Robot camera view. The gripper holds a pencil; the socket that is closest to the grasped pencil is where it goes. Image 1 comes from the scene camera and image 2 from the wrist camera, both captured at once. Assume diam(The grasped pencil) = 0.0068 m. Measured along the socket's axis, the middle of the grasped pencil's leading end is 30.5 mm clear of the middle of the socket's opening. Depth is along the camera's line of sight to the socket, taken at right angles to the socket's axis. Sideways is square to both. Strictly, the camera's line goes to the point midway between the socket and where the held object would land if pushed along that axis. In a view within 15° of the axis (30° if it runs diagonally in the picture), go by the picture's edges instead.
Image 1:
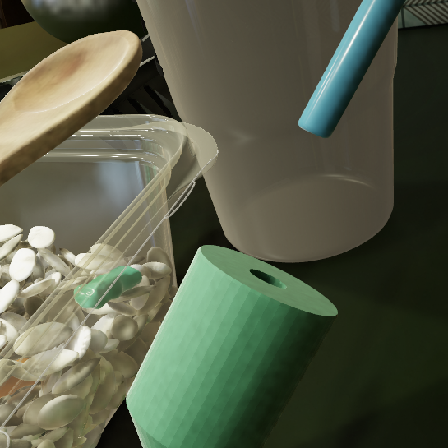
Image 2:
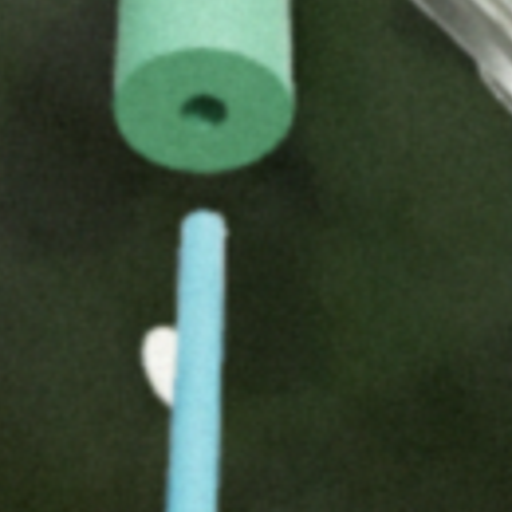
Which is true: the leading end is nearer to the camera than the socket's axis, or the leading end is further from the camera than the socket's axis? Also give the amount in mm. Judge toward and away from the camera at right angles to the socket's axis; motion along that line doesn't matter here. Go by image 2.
nearer, 6.1 mm
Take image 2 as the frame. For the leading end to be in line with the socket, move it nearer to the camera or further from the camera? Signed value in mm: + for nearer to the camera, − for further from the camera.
-6.1
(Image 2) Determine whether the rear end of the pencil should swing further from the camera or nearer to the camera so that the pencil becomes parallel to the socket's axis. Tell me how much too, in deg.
nearer, 1°
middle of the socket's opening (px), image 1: (267, 278)
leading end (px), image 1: (311, 133)
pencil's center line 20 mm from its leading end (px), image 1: (365, 35)
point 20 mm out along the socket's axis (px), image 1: (313, 192)
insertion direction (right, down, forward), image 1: [-0.36, 0.88, 0.31]
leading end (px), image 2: (203, 222)
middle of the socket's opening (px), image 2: (203, 112)
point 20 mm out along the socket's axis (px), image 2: (202, 198)
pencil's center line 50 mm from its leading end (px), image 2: (191, 500)
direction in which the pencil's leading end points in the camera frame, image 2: [0.04, -0.78, 0.62]
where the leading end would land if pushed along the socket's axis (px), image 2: (204, 86)
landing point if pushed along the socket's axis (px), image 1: (242, 269)
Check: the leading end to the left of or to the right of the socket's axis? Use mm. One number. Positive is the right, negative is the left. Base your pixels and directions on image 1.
-5.5
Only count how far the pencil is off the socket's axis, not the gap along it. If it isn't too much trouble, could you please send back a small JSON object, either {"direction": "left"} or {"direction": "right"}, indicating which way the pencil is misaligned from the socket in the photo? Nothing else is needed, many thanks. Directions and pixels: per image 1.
{"direction": "left"}
